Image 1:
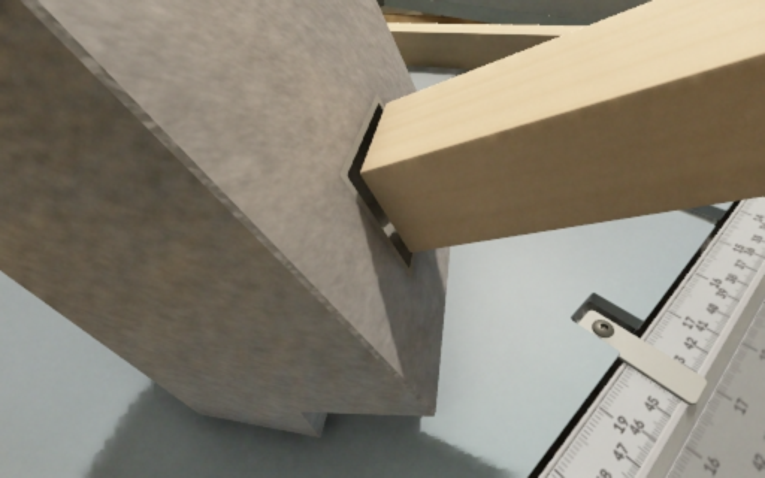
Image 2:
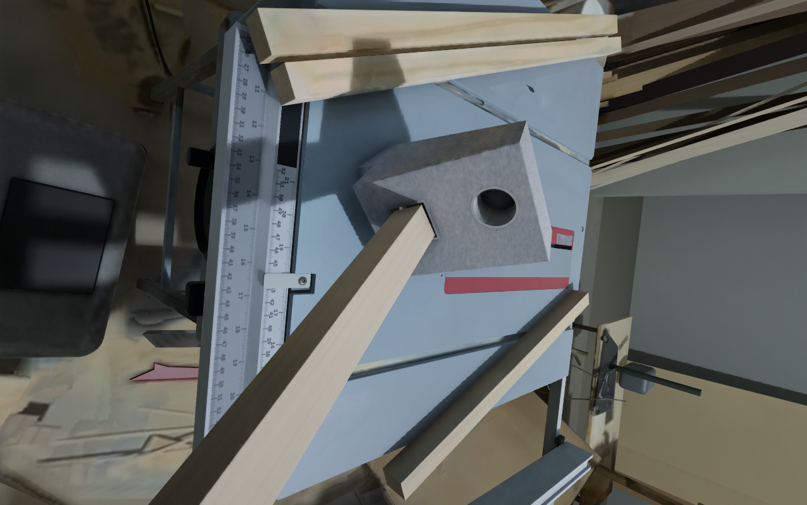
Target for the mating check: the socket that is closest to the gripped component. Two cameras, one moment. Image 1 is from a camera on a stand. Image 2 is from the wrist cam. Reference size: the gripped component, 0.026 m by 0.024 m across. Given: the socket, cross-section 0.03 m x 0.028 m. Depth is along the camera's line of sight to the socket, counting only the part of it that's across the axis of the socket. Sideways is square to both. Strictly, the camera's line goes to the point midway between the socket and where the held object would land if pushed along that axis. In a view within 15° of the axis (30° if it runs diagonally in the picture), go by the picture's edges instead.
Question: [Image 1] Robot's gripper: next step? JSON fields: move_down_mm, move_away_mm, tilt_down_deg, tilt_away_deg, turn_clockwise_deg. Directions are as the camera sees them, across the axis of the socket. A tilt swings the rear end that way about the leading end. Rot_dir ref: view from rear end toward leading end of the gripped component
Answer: {"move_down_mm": 1.0, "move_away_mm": 1.9, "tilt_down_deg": -2, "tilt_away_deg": 0, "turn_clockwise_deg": 2}
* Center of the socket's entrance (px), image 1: (393, 183)
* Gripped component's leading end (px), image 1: (397, 177)
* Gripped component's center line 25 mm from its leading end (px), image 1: (510, 147)
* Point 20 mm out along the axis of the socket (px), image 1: (477, 158)
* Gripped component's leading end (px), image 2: (414, 223)
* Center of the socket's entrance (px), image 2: (413, 223)
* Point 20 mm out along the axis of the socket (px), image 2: (404, 237)
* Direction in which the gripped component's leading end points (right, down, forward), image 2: [0.38, -0.56, 0.74]
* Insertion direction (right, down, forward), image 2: [0.35, -0.57, 0.74]
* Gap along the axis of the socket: 2.1 mm
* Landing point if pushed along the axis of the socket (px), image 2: (415, 221)
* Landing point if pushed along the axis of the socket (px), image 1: (389, 180)

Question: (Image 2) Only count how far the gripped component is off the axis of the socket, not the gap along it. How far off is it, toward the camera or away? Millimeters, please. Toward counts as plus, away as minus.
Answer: +2.1 mm

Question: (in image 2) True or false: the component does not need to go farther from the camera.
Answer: False
